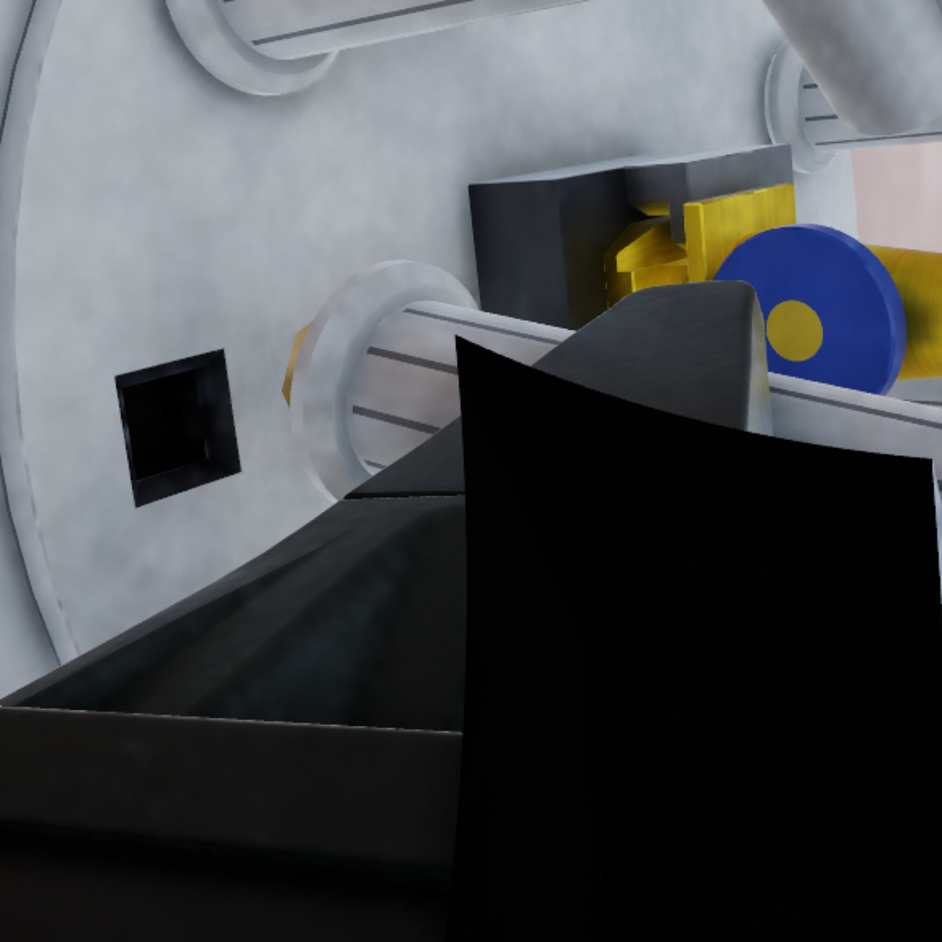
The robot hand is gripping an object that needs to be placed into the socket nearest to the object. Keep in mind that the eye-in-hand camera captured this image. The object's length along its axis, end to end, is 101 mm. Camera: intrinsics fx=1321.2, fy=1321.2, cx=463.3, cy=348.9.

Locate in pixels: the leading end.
(311, 367)
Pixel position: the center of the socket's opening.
(181, 426)
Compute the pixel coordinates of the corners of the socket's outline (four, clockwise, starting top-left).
(119, 379), (221, 353), (238, 469), (138, 503)
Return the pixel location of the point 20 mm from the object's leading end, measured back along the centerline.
(437, 399)
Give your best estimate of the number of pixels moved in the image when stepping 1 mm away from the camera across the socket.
7.1
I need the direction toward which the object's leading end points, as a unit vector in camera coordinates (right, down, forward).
[-0.72, -0.15, 0.68]
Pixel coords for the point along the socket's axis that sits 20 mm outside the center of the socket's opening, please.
(294, 440)
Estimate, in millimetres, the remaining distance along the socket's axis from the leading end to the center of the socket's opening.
14.8 mm
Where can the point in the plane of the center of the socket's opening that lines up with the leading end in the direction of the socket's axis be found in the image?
(229, 361)
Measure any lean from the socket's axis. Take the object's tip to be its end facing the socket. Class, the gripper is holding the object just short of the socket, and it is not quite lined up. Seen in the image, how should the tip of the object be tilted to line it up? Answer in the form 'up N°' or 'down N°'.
down 6.6°
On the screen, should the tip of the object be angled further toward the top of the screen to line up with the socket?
No
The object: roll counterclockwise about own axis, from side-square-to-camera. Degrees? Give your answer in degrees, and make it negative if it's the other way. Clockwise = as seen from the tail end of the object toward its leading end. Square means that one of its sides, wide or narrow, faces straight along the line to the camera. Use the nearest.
+0.7
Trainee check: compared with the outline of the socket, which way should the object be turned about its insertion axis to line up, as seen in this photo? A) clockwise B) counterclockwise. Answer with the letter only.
B
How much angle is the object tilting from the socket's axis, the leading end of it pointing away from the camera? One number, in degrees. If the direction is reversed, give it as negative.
+0.4
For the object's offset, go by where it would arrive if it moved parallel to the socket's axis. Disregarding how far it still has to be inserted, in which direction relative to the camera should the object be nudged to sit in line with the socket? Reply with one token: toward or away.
toward
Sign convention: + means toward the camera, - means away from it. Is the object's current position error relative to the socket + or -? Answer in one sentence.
The error is -.
